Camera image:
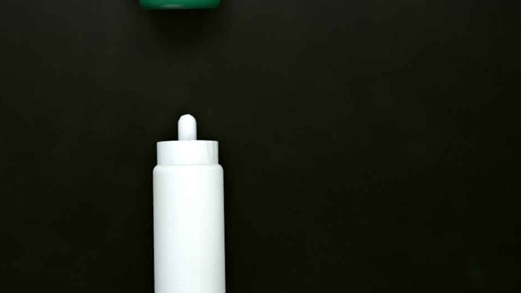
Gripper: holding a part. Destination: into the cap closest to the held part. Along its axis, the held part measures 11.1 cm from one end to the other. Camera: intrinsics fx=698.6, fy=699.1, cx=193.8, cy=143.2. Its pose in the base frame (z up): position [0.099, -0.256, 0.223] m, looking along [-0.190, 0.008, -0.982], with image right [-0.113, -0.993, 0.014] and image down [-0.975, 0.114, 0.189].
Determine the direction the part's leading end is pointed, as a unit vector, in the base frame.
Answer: [0.97, -0.10, -0.23]
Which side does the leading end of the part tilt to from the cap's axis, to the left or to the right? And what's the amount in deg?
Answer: 0°
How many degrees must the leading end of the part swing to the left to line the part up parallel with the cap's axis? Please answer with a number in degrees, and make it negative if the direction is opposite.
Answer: 0
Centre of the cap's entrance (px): (179, 8)
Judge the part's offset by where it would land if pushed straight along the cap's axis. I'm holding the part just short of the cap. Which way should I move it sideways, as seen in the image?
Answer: Left.
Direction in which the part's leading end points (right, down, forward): [-0.02, -1.00, 0.05]
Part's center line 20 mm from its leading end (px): (188, 196)
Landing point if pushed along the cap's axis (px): (184, 8)
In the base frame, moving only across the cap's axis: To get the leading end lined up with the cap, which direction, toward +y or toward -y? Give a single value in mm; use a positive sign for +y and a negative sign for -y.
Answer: 1.0
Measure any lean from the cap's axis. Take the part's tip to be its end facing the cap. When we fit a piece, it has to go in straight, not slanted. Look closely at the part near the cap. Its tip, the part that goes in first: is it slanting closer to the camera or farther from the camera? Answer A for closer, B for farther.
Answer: B
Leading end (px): (186, 114)
